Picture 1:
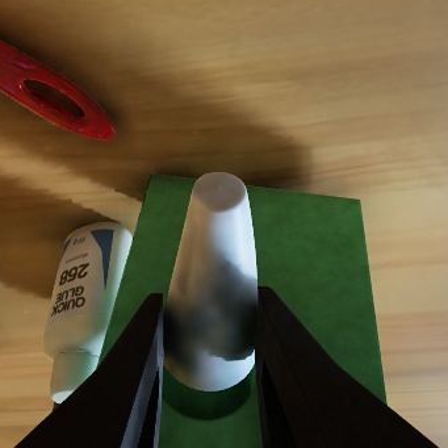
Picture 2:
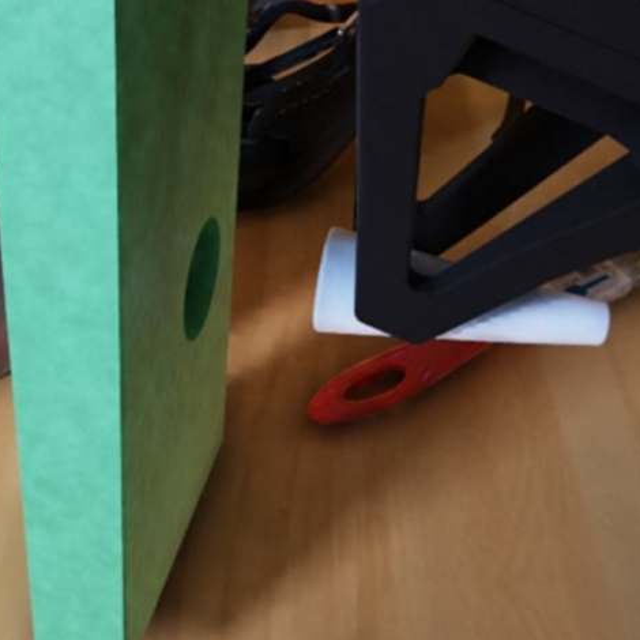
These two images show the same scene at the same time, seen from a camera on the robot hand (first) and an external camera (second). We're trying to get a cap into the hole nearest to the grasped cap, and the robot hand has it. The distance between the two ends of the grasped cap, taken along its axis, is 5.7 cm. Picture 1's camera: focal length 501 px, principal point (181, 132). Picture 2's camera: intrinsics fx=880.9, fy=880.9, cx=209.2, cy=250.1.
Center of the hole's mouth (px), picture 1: (203, 366)
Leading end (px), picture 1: (207, 344)
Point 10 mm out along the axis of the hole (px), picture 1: (205, 351)
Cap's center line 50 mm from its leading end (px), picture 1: (218, 213)
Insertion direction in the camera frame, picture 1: [-0.01, 0.74, 0.68]
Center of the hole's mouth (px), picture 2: (202, 278)
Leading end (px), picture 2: (322, 278)
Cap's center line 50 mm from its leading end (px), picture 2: (571, 318)
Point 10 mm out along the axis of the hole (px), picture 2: (246, 286)
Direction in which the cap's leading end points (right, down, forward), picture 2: [-0.96, -0.15, 0.22]
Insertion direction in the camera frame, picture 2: [-0.96, -0.16, 0.22]
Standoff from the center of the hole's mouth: 26.4 mm
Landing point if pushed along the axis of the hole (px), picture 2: (203, 258)
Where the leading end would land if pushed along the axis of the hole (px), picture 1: (203, 387)
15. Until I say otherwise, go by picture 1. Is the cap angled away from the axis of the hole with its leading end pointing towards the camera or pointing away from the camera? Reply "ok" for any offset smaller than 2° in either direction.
ok
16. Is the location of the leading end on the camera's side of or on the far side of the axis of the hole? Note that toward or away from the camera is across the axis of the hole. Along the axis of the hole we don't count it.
Camera's side
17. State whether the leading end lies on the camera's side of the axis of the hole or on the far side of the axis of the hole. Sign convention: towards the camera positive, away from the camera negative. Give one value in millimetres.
5.6
